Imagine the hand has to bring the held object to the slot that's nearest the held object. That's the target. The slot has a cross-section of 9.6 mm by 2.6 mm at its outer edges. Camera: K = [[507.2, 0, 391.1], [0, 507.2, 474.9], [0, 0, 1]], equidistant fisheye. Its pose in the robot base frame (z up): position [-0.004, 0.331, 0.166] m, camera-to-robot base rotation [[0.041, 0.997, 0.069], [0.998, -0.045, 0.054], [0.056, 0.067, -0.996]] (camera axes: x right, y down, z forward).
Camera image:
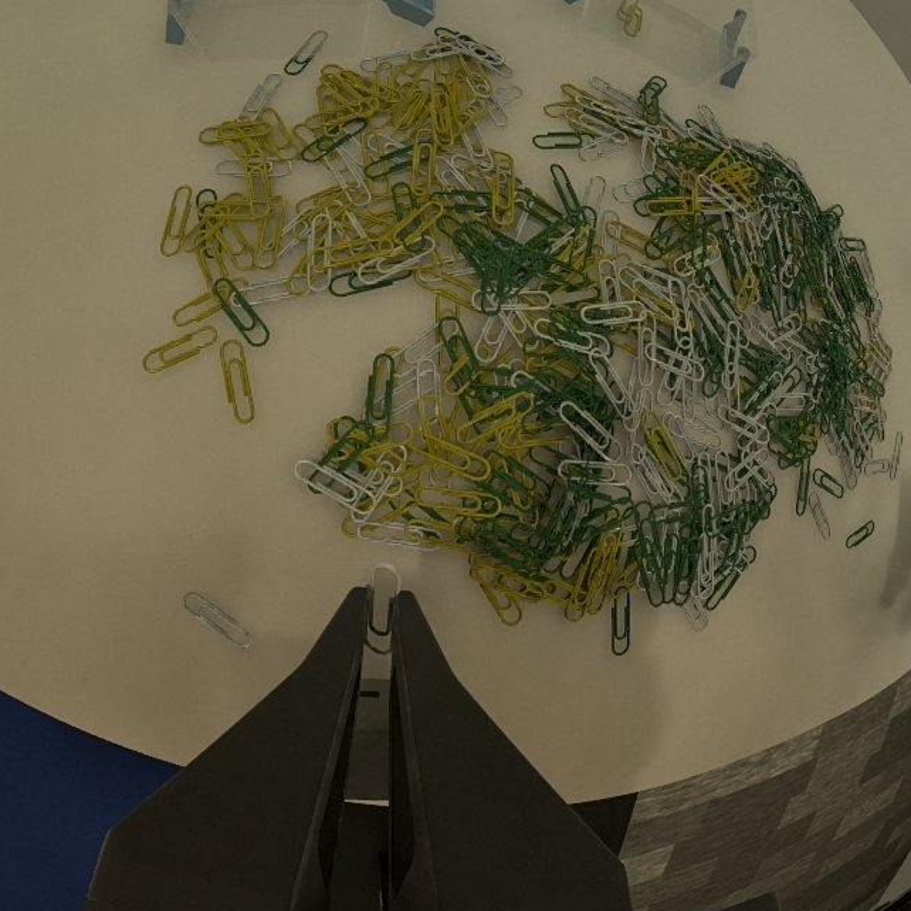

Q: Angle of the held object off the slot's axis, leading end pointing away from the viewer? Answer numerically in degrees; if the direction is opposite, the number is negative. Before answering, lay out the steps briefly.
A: Leading end at [377, 653]
20 mm back along its center line: [381, 594]
If it were straight, that would be at [382, 584]
The difference has a component of 8.8 px toward the viewer
At about 2.59 px/mm, that's 8.8 / 2.59 = 3.4 mm
Its tail end leans asin(3.4 / 20) = 10° that way, so its leading end points away from the viewer
Final answer: 10

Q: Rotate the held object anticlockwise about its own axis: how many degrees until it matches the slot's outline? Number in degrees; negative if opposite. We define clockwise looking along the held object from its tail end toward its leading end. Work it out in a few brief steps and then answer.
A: Across its leading end, its midline runs from [366, 648] to [388, 657]
Matched to the slot, that would run from [365, 652] to [389, 653]
So it's rolled about 25° clockwise
Final answer: 25

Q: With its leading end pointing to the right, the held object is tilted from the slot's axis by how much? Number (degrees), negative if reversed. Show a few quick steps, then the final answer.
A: Leading end at [377, 653]
20 mm back along its center line: [381, 594]
If it were straight, that would be at [382, 584]
The difference has a component of 0.2 px to the left
At about 4.65 px/mm, that's 0.2 / 4.65 = 0.0 mm
Its tail end leans asin(0.0 / 20) = 0° that way
Final answer: 0

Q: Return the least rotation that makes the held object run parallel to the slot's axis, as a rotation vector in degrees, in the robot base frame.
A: [-1, -10, -1]

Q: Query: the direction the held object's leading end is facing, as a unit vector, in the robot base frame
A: [0.88, -0.08, -0.46]

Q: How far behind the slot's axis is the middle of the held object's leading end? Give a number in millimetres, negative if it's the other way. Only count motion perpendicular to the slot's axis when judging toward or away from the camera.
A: -8.2

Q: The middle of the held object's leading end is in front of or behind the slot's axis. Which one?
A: In front

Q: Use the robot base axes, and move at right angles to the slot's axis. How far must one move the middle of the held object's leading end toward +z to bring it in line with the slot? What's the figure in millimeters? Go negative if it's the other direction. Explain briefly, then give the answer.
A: Move to the right ≈ -3.1 mm, along [0.11, 0.99, 0.04]
Move away from the viewer ≈ 8.2 mm, along [-0.30, 0.08, -0.95]
z: -3.1 × 0.04 + 8.2 × -0.95 = -7.9 mm
Final answer: -7.9

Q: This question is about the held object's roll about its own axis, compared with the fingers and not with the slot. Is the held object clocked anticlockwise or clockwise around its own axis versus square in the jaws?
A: Clockwise

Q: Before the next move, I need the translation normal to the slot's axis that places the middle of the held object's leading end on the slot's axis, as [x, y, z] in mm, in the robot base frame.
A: [-2.8, -2.4, -7.9]
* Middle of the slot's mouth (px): [362, 693]
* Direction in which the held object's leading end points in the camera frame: [-0.07, 0.85, 0.52]
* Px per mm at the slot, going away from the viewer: 2.5
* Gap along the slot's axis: 23.1 mm
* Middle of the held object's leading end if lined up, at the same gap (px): [366, 631]
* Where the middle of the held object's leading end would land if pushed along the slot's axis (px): [372, 716]
